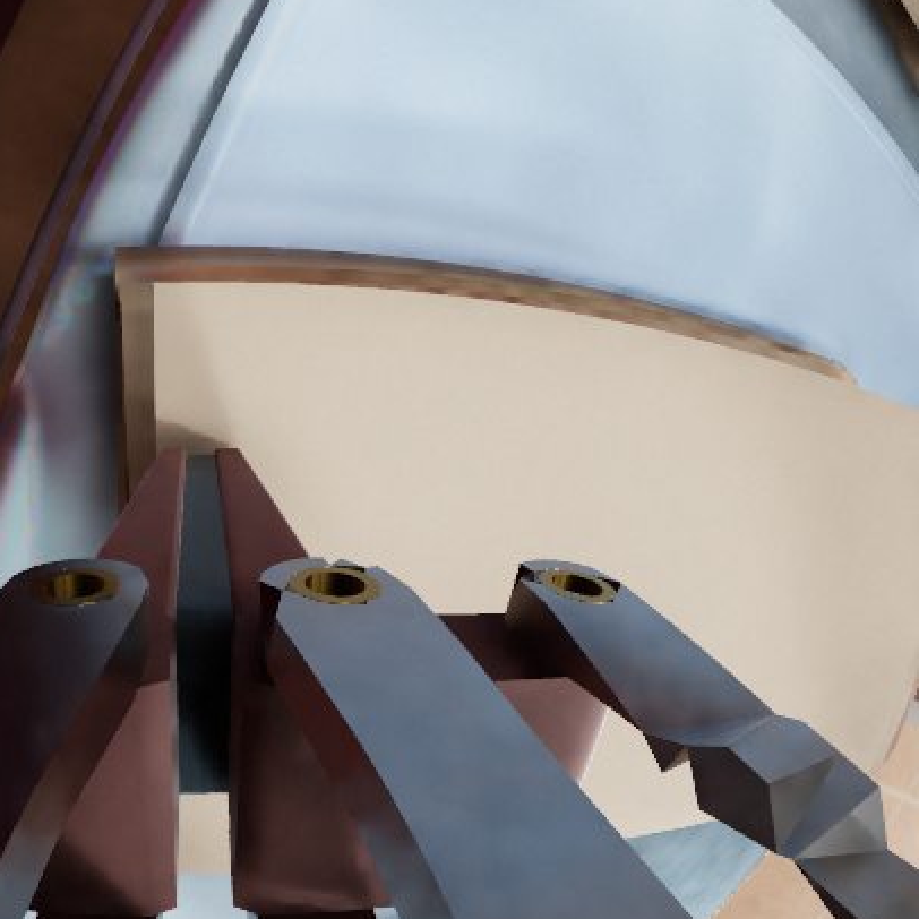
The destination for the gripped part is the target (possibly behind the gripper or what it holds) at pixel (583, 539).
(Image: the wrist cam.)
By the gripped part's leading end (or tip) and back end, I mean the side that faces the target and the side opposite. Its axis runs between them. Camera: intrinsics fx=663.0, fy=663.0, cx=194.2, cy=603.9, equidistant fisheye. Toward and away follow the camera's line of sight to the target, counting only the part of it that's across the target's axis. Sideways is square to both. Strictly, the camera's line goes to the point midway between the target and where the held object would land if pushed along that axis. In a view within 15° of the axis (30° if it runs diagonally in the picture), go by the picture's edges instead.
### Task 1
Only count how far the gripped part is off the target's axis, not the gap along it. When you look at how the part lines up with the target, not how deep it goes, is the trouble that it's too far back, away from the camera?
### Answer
Yes
